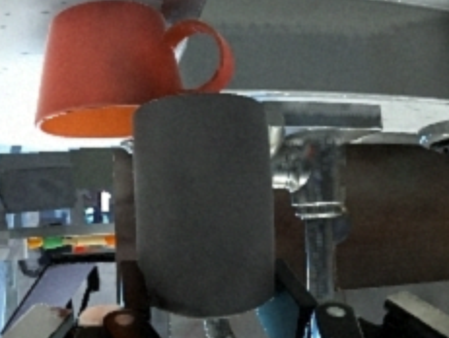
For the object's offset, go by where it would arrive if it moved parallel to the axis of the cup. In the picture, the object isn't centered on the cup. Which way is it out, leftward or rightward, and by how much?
Rightward, 29.9 mm

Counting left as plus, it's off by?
-29.9 mm

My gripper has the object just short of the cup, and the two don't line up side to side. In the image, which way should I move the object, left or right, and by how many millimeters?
Left, 29.9 mm

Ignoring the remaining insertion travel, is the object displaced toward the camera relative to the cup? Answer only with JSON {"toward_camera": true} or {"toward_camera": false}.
{"toward_camera": true}

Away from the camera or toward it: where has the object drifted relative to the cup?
Toward it

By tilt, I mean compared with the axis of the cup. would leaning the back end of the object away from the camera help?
yes
